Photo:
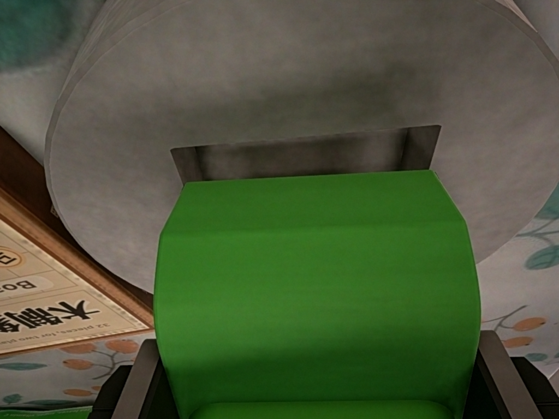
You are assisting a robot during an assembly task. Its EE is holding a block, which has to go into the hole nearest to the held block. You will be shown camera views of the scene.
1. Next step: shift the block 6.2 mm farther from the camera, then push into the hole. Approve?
No. That move goes the wrong way. Swing the block's rear end 2° right and 22° farther from the camera, pivoting on its leading end. Move the block 6.2 mm closer to the camera. Then slide it straight in.
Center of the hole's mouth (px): (307, 218)
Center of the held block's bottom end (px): (311, 274)
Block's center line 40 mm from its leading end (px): (317, 398)
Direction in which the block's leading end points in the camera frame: [0.04, -0.50, 0.86]
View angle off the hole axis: 53°
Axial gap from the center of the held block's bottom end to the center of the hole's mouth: 15.3 mm
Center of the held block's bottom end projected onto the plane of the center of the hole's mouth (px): (307, 230)
